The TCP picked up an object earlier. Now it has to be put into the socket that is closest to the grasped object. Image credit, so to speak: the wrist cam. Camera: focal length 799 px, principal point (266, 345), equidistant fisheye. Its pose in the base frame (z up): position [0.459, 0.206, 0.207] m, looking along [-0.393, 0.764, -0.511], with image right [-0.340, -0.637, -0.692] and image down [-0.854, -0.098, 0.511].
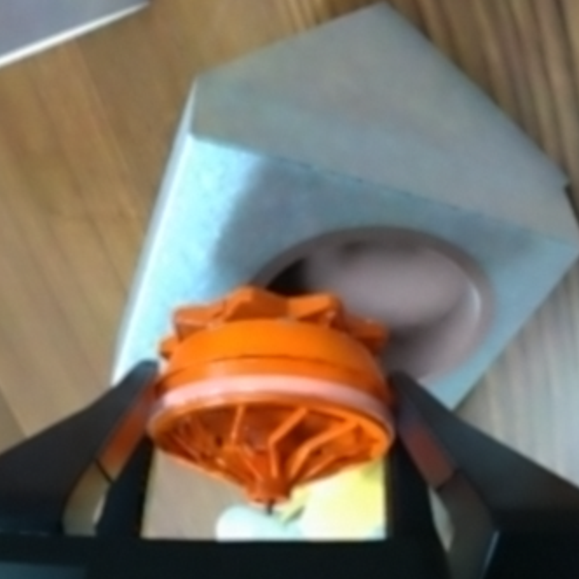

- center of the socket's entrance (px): (367, 323)
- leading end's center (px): (273, 343)
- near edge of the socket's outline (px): (367, 240)
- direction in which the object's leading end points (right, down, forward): [0.03, -0.90, 0.44]
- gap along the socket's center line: 15 mm
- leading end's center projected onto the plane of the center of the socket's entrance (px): (273, 294)
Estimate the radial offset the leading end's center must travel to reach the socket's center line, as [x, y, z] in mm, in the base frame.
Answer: [-16.6, -9.3, -16.6]
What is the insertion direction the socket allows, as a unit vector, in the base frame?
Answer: [0.40, 0.56, -0.72]
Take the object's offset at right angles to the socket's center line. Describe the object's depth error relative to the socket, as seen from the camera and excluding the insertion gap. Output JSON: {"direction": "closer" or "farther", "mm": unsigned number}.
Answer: {"direction": "closer", "mm": 12}
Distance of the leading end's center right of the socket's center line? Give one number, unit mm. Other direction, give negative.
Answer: -22
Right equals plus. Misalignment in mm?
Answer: -22 mm
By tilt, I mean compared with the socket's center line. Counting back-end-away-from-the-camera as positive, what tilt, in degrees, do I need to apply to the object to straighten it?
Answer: -14 degrees
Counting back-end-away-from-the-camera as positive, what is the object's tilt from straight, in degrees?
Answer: 14 degrees
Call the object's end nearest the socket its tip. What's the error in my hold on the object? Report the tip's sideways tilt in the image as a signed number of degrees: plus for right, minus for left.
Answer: 3°
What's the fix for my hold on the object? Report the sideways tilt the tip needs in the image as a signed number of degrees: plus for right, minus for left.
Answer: -3°
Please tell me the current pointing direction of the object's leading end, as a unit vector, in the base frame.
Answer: [0.58, 0.41, -0.70]
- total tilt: 14°
